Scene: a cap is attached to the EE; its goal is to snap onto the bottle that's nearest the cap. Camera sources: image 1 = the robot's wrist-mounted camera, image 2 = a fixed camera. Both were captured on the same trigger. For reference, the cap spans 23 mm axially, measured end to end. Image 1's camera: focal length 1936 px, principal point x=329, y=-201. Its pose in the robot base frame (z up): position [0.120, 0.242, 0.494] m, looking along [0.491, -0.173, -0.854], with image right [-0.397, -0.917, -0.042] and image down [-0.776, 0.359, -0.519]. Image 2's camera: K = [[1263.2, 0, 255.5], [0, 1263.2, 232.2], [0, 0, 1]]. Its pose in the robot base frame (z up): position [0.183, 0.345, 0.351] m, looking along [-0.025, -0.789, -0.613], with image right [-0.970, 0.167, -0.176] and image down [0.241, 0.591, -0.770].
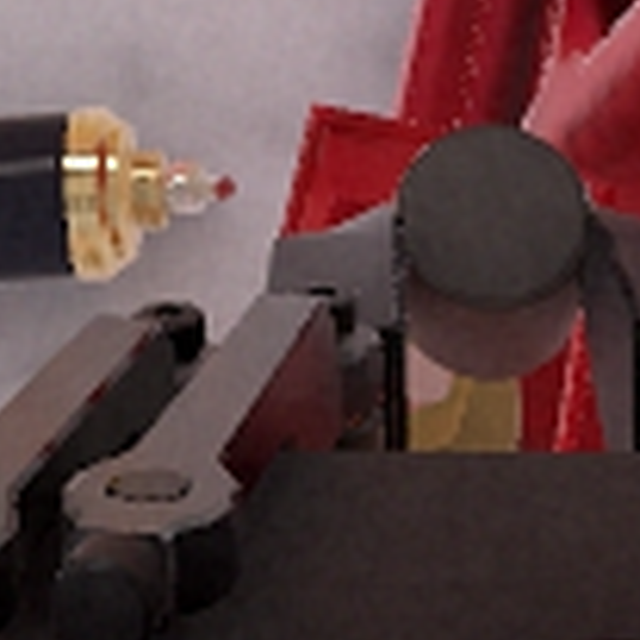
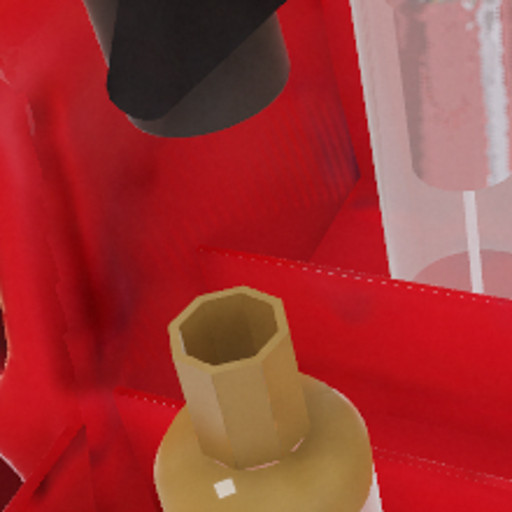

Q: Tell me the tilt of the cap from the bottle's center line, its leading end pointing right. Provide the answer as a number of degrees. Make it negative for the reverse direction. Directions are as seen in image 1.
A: 0.0
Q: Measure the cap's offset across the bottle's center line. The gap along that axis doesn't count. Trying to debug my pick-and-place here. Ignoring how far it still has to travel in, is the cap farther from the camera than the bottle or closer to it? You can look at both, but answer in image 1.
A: Closer
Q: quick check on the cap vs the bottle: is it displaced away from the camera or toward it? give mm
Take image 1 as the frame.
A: toward the camera, 1 mm
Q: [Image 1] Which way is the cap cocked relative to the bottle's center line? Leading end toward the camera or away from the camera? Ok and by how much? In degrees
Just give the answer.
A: Toward, 4.4°
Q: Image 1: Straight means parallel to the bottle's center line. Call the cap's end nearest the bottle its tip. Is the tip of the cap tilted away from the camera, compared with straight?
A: No
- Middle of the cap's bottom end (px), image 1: x=486, y=292
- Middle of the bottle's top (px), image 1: x=405, y=358
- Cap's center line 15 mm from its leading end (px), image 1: x=490, y=241
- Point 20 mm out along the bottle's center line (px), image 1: x=404, y=313
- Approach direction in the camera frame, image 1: [0.04, 0.52, 0.85]
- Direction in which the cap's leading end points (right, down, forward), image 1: [0.04, 0.58, 0.81]
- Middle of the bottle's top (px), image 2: x=228, y=328
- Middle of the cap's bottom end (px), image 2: x=209, y=91
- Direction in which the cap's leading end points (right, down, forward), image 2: [0.25, 0.77, 0.59]
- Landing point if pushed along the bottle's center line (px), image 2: x=253, y=281
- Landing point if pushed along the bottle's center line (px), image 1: x=480, y=367
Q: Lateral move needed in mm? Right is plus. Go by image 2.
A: -5 mm
